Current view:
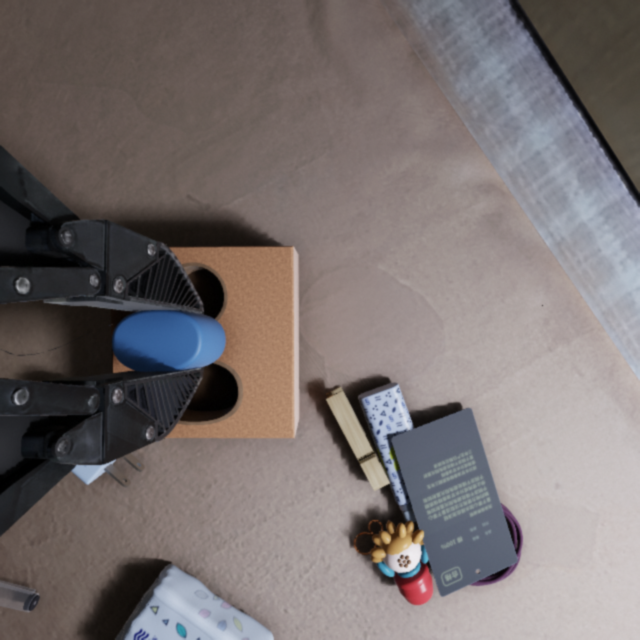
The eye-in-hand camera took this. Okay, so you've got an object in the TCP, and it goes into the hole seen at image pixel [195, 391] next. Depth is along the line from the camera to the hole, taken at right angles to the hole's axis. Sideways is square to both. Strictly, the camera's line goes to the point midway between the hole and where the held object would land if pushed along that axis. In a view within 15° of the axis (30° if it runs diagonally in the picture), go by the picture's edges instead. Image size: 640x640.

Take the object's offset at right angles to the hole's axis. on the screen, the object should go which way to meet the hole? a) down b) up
a
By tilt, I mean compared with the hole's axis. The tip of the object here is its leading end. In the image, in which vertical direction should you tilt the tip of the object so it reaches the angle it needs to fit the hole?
Up
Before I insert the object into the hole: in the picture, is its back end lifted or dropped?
Lifted
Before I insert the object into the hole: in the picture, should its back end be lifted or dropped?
Dropped
